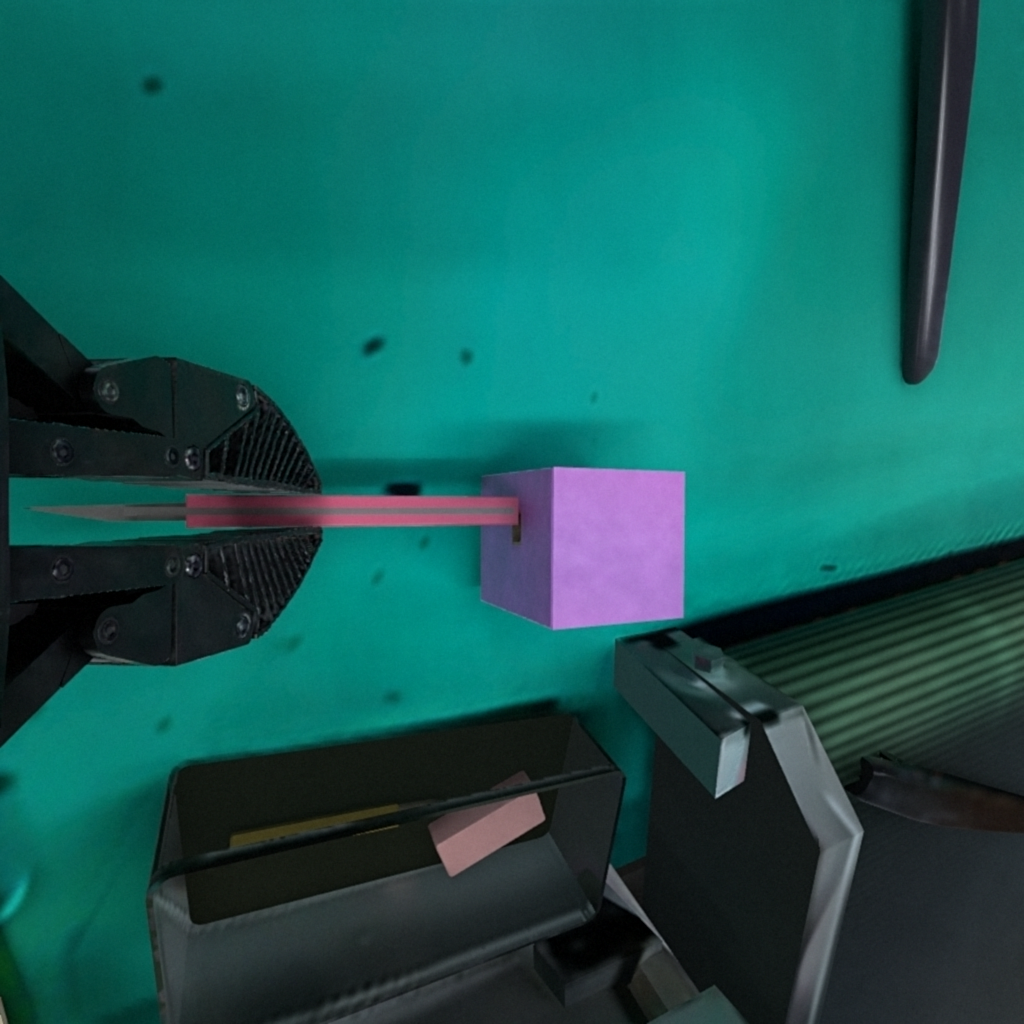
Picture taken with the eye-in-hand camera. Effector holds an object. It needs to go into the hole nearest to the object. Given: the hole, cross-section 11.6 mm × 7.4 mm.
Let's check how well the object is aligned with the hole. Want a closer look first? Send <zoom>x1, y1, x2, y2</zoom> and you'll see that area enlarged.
<zoom>440, 460, 550, 570</zoom>
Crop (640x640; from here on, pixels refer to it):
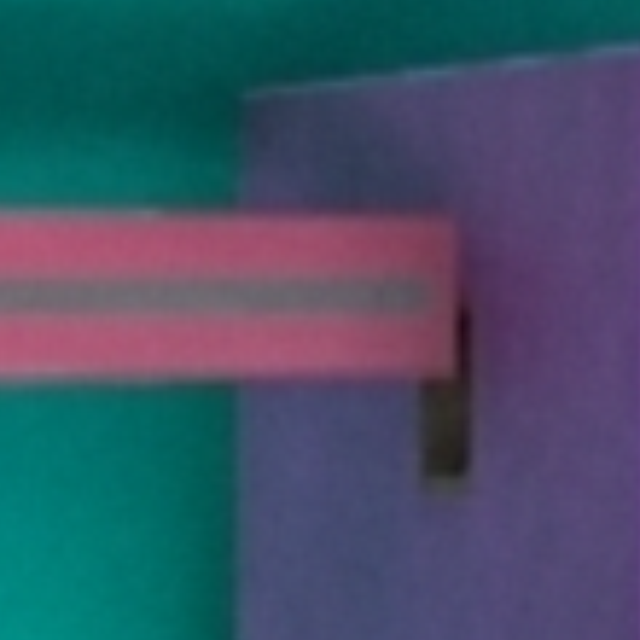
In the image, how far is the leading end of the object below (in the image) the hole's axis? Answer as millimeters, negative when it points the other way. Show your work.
Leading end at (443, 294), hole at (446, 392)
Gap along the axis ≈ 1.3 mm
Pushed straight in, it lands at (461, 294)
Its miss has a component of 97.4 px toward the top of the picture
Scale that way ≈ 15.26 px/mm
Offset = 97.4 / 15.26 = 6.4 mm
So: -6.4
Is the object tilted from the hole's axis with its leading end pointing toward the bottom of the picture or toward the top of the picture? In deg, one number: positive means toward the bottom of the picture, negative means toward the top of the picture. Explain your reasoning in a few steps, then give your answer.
Leading end at (443, 294)
20 mm back along its center line: (148, 295)
If it were straight, that would be at (154, 293)
The difference has a component of 1.4 px toward the bottom of the picture
At about 15.92 px/mm, that's 1.4 / 15.92 = 0.1 mm
Its rear end leans asin(0.1 / 20) = 0° that way
So: 0
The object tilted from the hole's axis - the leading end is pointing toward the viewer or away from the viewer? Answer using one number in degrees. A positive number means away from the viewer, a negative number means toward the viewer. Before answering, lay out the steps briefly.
If it were straight, the object would be seen about 65° from end-on
It's seen about 68° from end-on
Its rear end leans 68 - 65 = 3° away from the viewer, so its leading end points toward the viewer
So: -3
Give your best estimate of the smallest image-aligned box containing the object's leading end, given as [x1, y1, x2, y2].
[426, 214, 461, 376]
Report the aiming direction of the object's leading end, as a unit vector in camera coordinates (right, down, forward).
[0.93, 0.00, 0.36]
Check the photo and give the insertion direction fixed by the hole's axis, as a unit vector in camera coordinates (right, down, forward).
[0.91, 0.00, 0.41]
